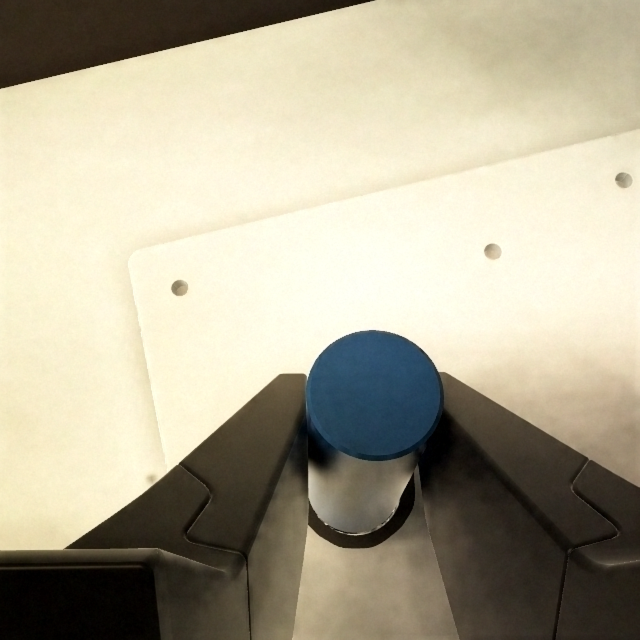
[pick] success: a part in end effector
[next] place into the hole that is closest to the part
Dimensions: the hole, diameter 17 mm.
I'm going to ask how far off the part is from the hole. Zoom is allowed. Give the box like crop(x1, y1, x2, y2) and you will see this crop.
crop(260, 400, 470, 610)
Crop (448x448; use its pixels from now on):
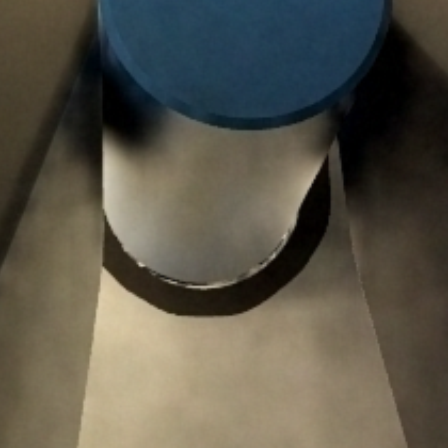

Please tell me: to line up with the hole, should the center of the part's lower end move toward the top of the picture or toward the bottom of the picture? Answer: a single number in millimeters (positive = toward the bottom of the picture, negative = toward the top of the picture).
-0.1

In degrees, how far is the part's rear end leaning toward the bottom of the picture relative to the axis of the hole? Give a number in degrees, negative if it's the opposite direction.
-11

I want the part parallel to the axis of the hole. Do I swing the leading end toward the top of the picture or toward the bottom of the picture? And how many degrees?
Up, 11°

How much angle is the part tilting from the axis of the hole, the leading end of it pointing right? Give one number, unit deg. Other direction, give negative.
-3

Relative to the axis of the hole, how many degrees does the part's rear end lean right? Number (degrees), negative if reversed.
+3

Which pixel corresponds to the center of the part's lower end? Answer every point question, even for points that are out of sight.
(199, 183)

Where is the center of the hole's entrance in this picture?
(202, 184)

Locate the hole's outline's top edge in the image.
(200, 82)

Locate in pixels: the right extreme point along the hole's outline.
(303, 184)

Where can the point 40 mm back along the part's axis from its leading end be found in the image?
(234, 33)

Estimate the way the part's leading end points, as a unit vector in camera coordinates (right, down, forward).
[-0.01, 0.42, 0.91]

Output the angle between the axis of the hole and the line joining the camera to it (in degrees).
2°

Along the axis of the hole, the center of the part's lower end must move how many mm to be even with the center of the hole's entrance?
Hard to tell when looking along the axis: probably 4 to 19 mm. A side view would help.

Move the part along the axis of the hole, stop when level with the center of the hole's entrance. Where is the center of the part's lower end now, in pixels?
(198, 185)

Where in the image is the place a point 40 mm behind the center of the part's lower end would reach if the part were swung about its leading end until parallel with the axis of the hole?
(201, 162)
